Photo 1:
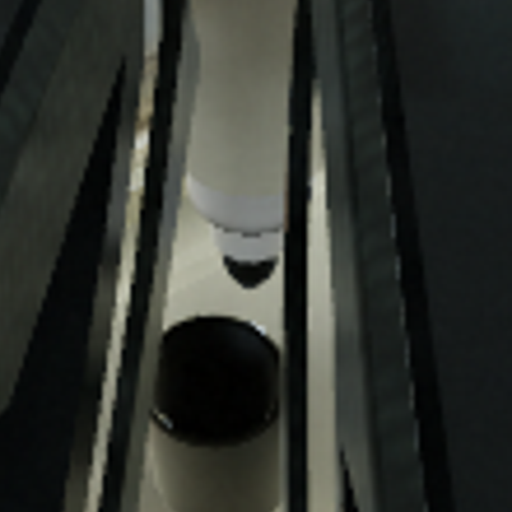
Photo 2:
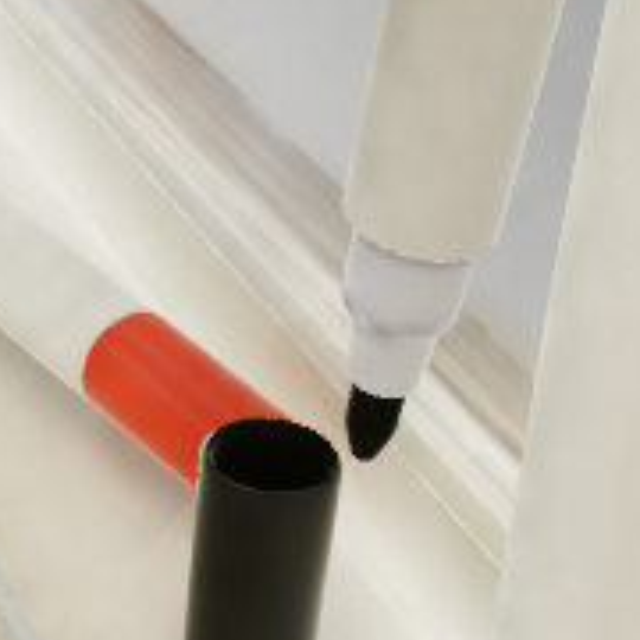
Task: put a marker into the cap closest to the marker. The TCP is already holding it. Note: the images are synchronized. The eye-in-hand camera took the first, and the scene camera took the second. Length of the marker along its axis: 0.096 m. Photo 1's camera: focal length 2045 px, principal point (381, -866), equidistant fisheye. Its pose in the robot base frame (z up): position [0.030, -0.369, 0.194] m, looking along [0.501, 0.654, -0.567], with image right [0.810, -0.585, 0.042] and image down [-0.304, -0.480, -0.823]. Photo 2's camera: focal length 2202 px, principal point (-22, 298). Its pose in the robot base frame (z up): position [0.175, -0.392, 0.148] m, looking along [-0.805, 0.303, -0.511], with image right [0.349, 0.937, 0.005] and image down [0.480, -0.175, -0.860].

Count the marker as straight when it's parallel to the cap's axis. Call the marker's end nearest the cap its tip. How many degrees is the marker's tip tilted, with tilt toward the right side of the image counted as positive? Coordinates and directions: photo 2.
-6°
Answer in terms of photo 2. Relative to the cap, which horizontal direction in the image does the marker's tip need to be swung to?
Right
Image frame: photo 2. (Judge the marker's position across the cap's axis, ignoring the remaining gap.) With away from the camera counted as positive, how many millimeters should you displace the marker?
2.9 mm
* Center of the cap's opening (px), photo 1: (213, 379)
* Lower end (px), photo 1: (250, 280)
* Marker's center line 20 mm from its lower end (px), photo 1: (250, 130)
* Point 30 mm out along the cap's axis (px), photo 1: (200, 202)
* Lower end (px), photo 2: (362, 458)
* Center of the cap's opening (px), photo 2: (271, 455)
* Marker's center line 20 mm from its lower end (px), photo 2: (419, 223)
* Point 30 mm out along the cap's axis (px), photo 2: (303, 92)
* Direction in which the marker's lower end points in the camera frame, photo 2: [-0.10, 0.84, 0.54]
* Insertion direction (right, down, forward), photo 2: [0.00, 0.86, 0.51]
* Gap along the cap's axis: 2.6 mm
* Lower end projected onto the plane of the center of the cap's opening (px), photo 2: (358, 487)
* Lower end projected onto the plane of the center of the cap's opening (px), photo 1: (250, 294)
